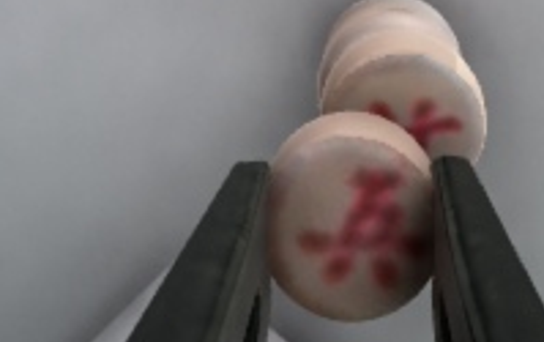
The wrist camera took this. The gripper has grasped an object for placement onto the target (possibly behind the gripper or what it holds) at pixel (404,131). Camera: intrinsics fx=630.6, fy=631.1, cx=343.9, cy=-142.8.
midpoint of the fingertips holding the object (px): [351, 184]
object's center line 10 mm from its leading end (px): [350, 231]
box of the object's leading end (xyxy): [267, 108, 436, 281]
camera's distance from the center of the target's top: 10.7 cm
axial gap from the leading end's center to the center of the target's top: 0.0035 m
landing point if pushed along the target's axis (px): [351, 179]
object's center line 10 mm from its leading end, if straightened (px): [351, 243]
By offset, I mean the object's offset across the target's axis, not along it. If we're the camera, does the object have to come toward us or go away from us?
toward us
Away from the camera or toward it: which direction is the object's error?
Away from the camera.
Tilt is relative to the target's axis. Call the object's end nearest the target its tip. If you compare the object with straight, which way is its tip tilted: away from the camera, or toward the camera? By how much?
Away from the camera, 10 degrees
